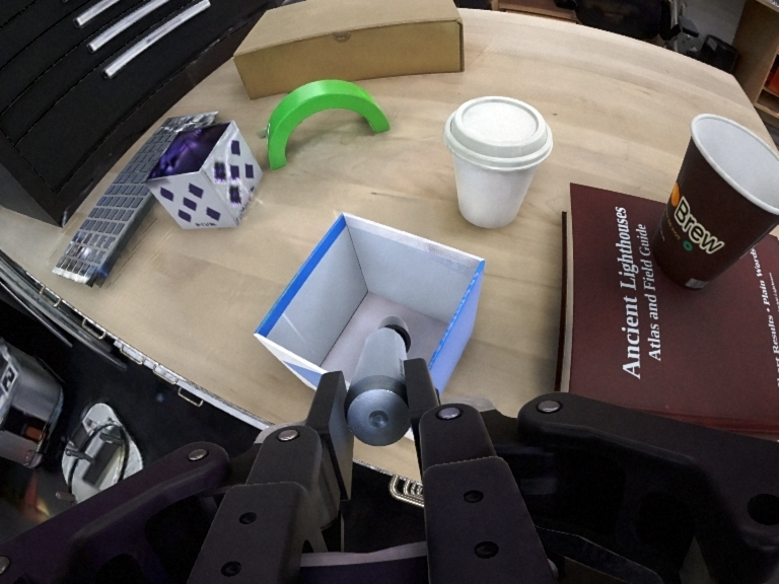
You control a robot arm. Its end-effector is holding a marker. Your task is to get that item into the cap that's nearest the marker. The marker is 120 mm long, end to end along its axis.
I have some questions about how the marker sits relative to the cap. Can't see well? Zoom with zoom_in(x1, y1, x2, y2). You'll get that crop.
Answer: zoom_in(320, 290, 430, 400)
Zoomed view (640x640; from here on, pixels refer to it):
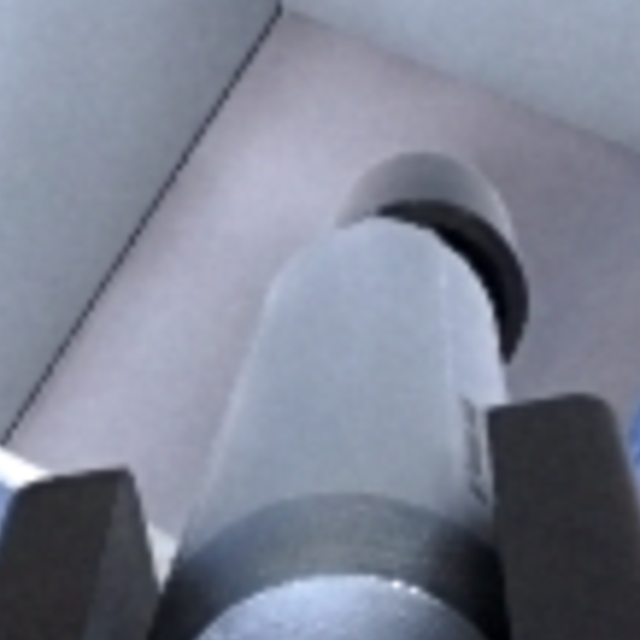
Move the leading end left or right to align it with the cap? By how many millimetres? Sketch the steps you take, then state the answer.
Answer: Leading end at [383, 294], cap at [422, 306]
Gap along the axis ≈ 7.7 mm
Pushed straight in, it lands at [384, 276]
Its miss has a component of 37.5 px left
Scale that way ≈ 9.67 px/mm
Offset = 37.5 / 9.67 = 3.9 mm
Final answer: Right, 3.9 mm
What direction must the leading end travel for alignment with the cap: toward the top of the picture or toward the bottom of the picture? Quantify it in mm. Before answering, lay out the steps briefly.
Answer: Leading end at [383, 294], cap at [422, 306]
Gap along the axis ≈ 7.7 mm
Pushed straight in, it lands at [384, 276]
Its miss has a component of 30.2 px toward the top of the picture
Scale that way ≈ 9.35 px/mm
Offset = 30.2 / 9.35 = 3.2 mm
Final answer: Down, 3.2 mm
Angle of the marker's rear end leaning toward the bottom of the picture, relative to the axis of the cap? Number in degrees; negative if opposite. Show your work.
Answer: Leading end at [383, 294]
50 mm back along its center line: [371, 417]
If it were straight, that would be at [376, 454]
The difference has a component of 36.4 px toward the top of the picture
At about 12.18 px/mm, that's 36.4 / 12.18 = 3.0 mm
Its rear end leans asin(3.0 / 50) = 3° that way, so its leading end points toward the bottom of the picture
Final answer: -3
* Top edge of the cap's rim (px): [422, 221]
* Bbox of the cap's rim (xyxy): [335, 222, 506, 386]
